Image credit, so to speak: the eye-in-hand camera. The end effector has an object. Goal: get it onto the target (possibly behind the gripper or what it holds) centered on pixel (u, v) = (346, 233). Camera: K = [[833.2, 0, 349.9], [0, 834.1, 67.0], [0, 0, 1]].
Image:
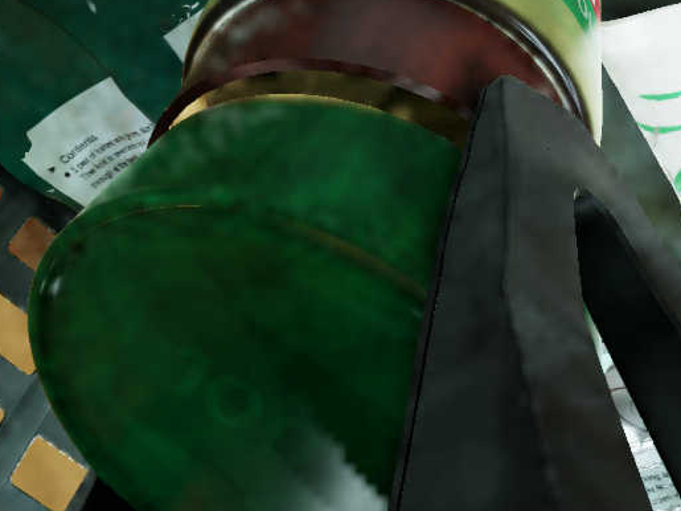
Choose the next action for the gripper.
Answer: Tilt the object's back end 8 degrees right and 7 degrees farther from the camera, pivoting on its leading end. Shift the object 2.6 mm left and 5.0 mm closer to the camera. Then push it straight on.

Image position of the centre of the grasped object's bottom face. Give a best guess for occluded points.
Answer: x=340, y=315

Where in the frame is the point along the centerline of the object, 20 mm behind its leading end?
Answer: x=277, y=439

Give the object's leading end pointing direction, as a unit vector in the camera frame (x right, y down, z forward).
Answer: [0.34, -0.45, 0.83]

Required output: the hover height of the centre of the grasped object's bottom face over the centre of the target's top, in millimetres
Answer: 9.1 mm

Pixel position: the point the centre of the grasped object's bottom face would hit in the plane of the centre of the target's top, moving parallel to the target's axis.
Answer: x=356, y=261

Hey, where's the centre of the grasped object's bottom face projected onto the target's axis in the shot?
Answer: x=328, y=287
